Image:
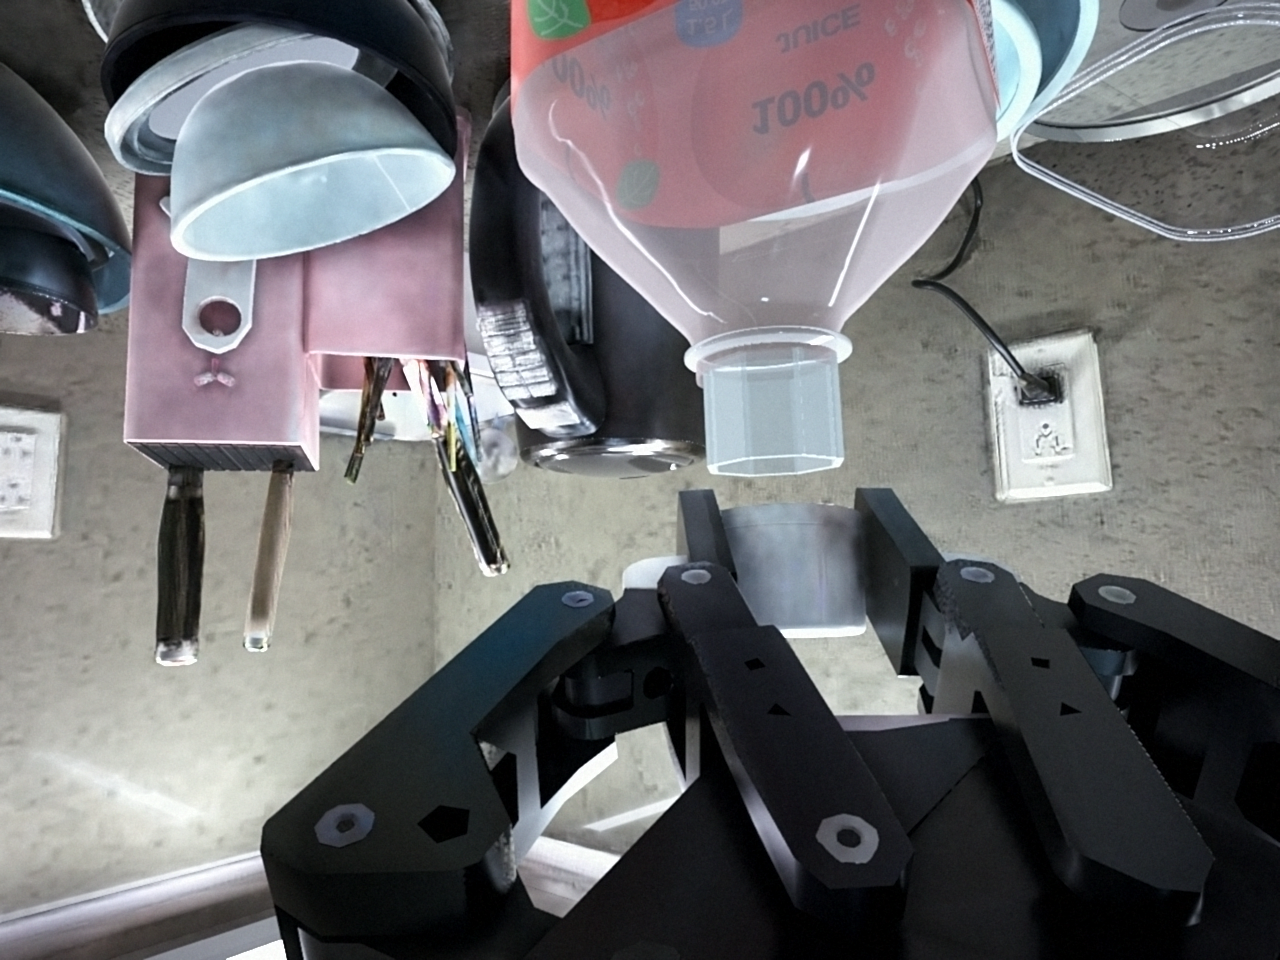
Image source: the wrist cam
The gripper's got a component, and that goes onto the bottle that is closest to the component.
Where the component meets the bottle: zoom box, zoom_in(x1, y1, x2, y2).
zoom_in(660, 410, 960, 710)
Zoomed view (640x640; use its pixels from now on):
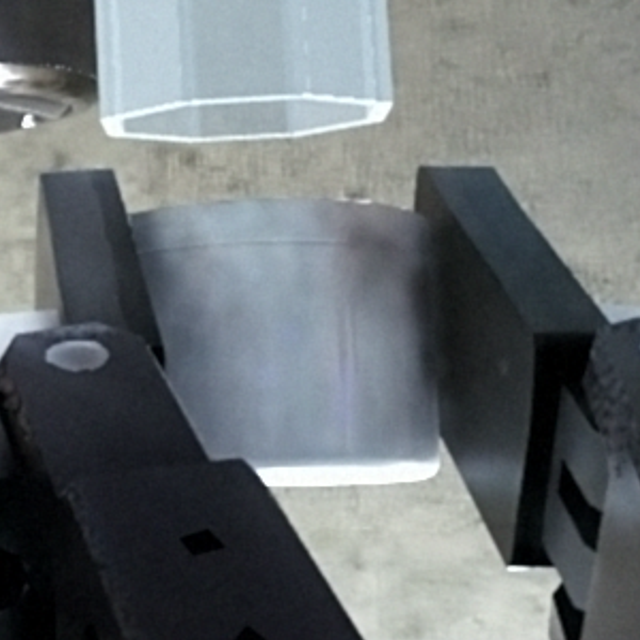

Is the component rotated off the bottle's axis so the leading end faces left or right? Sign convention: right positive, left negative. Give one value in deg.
0

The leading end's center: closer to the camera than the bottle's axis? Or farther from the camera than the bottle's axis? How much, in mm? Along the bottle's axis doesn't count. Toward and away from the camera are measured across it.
Farther, 12.7 mm

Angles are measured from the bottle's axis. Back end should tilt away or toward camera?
away
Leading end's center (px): (257, 229)
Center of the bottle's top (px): (244, 121)
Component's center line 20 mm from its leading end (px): (266, 438)
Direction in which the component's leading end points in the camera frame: [0.00, -0.97, 0.23]
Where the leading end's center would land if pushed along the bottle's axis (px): (252, 139)
